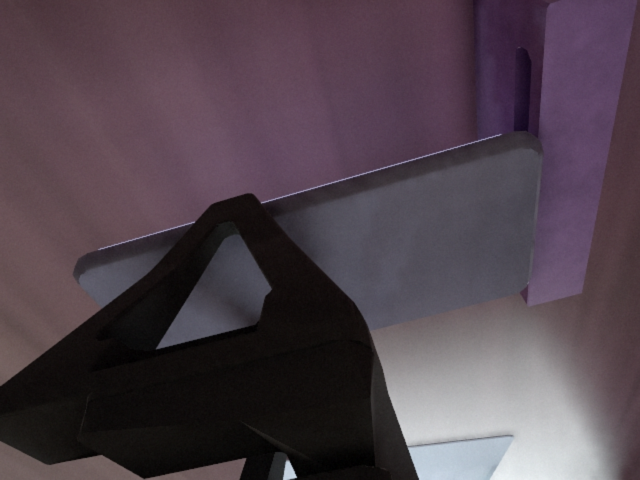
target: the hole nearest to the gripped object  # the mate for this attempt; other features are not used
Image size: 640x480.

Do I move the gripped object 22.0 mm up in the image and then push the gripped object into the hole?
Yes. It's already straight, so go ahead.

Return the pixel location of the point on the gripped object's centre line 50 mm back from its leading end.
[391, 256]

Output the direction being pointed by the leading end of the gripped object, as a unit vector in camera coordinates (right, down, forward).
[0.96, -0.26, -0.09]

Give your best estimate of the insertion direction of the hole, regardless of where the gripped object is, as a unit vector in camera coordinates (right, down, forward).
[0.96, -0.27, -0.09]

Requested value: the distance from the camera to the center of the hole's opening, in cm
16.6 cm

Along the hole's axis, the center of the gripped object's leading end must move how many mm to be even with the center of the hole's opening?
1.0 mm

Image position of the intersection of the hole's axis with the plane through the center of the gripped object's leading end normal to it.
[516, 156]

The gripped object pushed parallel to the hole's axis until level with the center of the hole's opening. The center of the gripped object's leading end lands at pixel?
[537, 218]

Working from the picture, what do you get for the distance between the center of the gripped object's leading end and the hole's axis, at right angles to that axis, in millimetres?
22.0 mm
